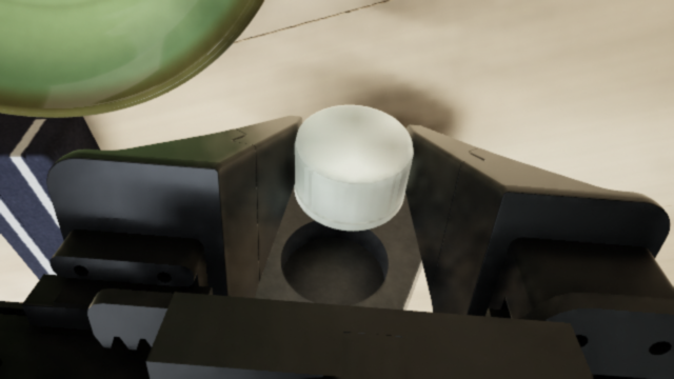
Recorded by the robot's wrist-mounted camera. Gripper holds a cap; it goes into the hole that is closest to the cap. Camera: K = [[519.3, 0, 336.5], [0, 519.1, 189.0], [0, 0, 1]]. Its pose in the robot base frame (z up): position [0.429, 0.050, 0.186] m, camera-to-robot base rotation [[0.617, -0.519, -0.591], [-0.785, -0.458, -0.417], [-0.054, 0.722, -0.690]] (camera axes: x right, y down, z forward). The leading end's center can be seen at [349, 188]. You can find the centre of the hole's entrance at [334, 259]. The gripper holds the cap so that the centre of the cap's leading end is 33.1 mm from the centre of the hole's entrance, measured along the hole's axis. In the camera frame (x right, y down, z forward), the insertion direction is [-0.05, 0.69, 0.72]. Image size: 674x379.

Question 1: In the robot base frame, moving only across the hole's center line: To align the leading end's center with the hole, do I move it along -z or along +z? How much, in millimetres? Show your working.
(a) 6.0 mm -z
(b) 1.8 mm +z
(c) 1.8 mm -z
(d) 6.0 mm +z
Move right ≈ -2.5 mm, along [0.57, -0.82, 0.02]
Move to the far side ≈ -1.9 mm, along [0.01, -0.02, -1.00]
z: -2.5 × 0.02 + -1.9 × -1.0 = 1.8 mm
Answer: b

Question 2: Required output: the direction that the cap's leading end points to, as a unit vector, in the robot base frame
[-0.82, -0.57, -0.02]

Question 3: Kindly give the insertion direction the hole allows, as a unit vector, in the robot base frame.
[-0.82, -0.57, 0.00]

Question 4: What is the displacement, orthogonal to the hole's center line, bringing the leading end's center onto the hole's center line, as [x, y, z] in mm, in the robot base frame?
[-1.4, 2.1, 1.9]

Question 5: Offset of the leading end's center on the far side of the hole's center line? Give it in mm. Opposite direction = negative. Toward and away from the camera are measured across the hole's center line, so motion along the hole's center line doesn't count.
1.9

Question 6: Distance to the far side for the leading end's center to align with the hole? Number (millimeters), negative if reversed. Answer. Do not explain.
-1.9

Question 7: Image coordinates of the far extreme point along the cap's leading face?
[352, 151]

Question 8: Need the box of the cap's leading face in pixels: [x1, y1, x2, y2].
[294, 151, 404, 231]

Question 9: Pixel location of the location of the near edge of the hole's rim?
[330, 306]

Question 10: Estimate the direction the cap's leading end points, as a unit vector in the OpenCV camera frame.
[-0.06, 0.68, 0.74]

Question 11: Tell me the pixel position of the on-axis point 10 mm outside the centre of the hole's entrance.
[336, 241]

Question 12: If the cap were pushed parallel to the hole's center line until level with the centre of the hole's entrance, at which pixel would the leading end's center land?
[342, 255]

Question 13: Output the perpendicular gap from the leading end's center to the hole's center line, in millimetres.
3.1 mm
